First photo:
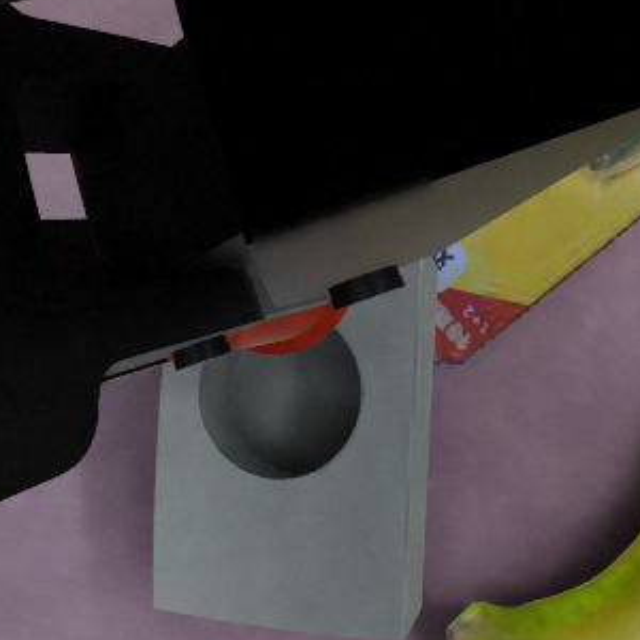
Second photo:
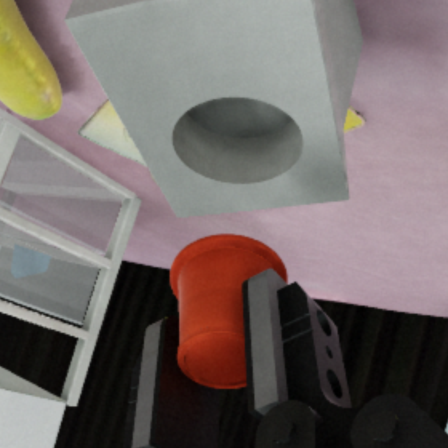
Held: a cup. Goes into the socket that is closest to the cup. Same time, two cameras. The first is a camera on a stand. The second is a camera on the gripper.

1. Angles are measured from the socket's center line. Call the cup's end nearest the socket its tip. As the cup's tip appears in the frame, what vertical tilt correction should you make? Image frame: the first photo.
Tip tilted down

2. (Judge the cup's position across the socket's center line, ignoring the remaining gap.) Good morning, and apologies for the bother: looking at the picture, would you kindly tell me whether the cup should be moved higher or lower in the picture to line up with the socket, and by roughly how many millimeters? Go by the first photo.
Lower, by 21.8 mm

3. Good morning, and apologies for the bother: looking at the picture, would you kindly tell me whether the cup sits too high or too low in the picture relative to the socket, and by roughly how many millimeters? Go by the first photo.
Too high, by 21.8 mm
